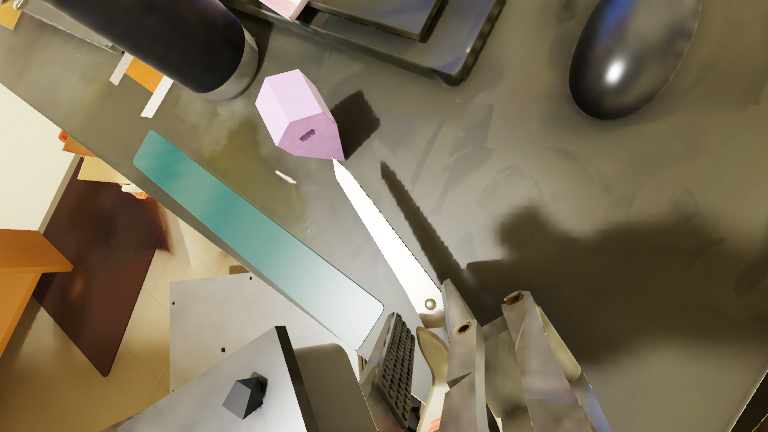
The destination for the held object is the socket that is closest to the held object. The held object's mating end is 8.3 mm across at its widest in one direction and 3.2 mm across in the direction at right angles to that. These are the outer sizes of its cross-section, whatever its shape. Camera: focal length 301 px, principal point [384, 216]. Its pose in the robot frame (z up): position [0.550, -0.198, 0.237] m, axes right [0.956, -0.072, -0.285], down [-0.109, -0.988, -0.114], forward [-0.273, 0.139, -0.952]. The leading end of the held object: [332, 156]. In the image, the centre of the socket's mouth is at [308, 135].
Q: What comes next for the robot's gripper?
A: Tilt the held object's back end 7 deg to the near side, pivoting on its leading end. Twist it 2 deg counterclockwise, as seen from its back end. Move the held object 0.76 cm left. Then push it straight in.
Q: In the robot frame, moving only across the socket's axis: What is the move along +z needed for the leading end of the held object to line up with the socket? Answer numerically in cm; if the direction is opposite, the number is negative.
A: +0.12
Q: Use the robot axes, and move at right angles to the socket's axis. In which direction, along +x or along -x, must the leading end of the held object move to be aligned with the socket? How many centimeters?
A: -x, 0.68 cm
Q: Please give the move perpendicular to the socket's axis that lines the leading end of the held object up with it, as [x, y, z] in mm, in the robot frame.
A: [-6.8, -3.3, 1.2]
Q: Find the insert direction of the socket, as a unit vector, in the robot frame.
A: [-0.43, 0.90, 0.00]
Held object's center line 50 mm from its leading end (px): [371, 224]
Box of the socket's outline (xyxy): [298, 128, 317, 142]
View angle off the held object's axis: 69 deg
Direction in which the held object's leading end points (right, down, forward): [-0.50, -0.86, 0.12]
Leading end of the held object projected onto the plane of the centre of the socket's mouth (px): [317, 129]
